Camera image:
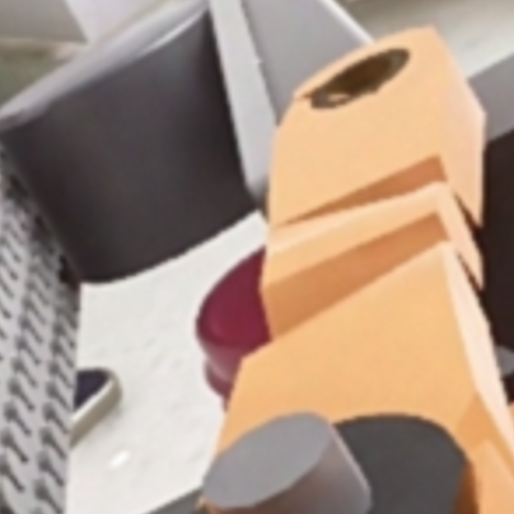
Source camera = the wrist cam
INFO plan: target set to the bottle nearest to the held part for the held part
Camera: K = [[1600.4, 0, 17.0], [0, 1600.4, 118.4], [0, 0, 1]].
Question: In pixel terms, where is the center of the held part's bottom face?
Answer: [192, 217]
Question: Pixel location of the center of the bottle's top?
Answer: [293, 280]
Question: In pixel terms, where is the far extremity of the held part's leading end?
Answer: [182, 193]
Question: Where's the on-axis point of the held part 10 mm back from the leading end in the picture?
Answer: [142, 131]
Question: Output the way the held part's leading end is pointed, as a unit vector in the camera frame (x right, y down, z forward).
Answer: [0.50, 0.86, 0.10]
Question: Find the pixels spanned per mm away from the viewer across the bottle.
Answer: 4.6
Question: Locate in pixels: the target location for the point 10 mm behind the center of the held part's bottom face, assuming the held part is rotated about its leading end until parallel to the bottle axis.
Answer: [145, 134]
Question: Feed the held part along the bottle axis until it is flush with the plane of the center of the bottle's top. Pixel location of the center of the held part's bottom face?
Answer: [228, 281]
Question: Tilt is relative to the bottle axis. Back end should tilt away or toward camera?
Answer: toward
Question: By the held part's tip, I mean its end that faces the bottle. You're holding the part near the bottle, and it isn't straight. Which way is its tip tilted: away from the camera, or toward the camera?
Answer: toward
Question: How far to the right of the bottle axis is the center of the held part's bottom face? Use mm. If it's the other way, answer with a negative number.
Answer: -5.6
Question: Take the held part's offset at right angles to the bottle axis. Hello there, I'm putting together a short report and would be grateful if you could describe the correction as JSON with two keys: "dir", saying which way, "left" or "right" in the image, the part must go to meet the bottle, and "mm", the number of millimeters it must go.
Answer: {"dir": "right", "mm": 5.6}
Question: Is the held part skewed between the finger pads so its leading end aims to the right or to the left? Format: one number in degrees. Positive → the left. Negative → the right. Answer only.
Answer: 0
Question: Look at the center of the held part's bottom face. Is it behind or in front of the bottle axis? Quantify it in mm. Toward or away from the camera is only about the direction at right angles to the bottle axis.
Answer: 6.8 mm behind
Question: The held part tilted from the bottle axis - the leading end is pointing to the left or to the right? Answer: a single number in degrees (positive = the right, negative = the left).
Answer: 1
